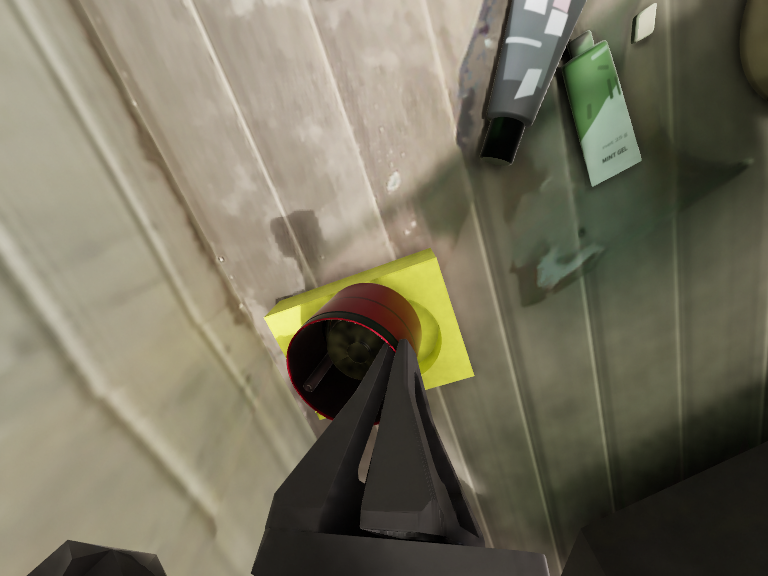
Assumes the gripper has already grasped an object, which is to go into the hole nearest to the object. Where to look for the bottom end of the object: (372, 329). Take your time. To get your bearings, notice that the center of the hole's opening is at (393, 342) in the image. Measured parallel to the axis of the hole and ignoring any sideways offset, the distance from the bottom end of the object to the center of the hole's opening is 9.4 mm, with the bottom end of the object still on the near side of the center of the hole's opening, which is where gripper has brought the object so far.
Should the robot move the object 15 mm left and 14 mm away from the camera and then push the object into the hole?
No. That move goes the wrong way. Swing the object's back end 12.6° right and 2.3° towards the camera, pivoting on its leading end. Move the object 15 mm right and 14 mm away from the camera. Then guide it straight in.
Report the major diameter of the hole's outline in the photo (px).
97
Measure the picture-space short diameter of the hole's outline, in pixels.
85
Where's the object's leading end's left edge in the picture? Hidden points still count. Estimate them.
(326, 320)
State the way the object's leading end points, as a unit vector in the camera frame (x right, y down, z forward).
[0.25, -0.34, 0.91]
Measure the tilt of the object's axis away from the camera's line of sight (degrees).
32.9
